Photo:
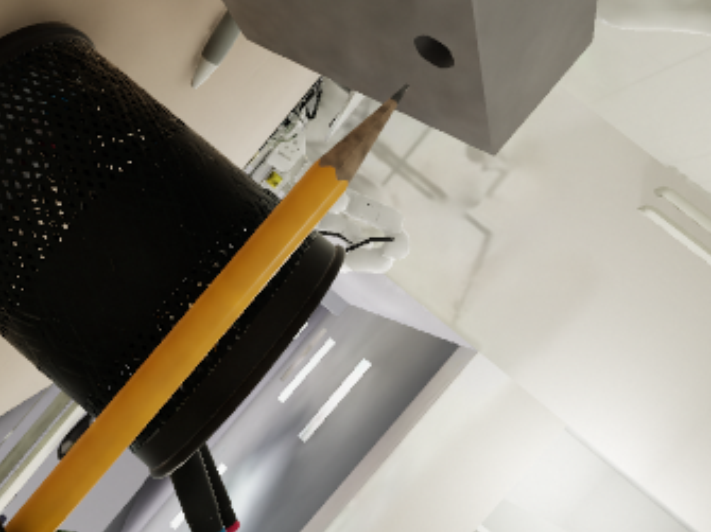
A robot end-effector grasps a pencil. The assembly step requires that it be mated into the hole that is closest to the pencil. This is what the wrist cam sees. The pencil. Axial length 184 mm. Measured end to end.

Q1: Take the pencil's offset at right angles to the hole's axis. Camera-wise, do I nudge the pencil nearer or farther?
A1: nearer
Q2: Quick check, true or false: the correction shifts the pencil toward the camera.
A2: True
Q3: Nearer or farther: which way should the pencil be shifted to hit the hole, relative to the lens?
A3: Nearer
